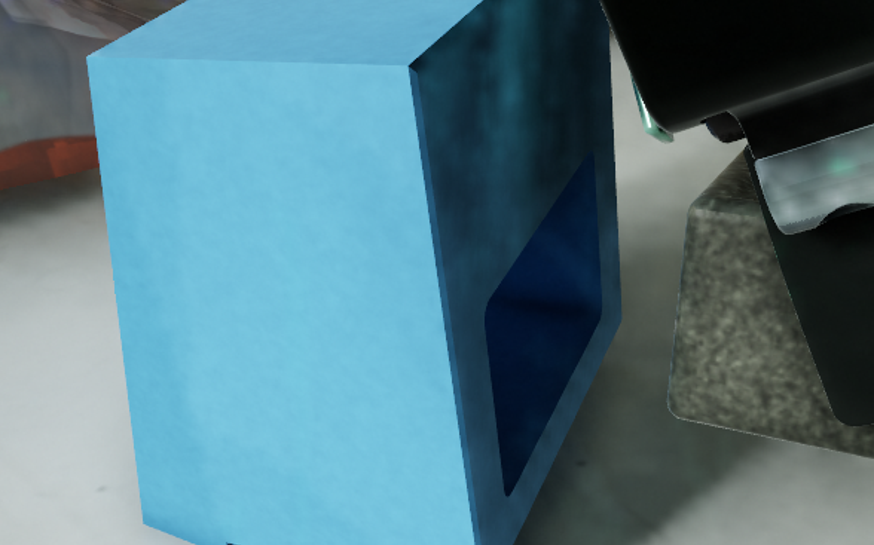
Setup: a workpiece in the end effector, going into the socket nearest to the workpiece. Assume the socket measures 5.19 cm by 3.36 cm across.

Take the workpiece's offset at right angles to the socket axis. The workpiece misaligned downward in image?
No
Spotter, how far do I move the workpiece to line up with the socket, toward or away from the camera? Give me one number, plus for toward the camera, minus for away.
+5.7 mm
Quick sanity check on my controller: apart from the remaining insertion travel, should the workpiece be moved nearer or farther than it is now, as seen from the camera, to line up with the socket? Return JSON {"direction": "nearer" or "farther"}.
{"direction": "nearer"}
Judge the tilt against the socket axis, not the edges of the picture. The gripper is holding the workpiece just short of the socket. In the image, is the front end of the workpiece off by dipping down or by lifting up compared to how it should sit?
up
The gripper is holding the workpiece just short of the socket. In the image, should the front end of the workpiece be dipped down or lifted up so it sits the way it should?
down
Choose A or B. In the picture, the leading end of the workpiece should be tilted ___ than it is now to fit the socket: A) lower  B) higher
A
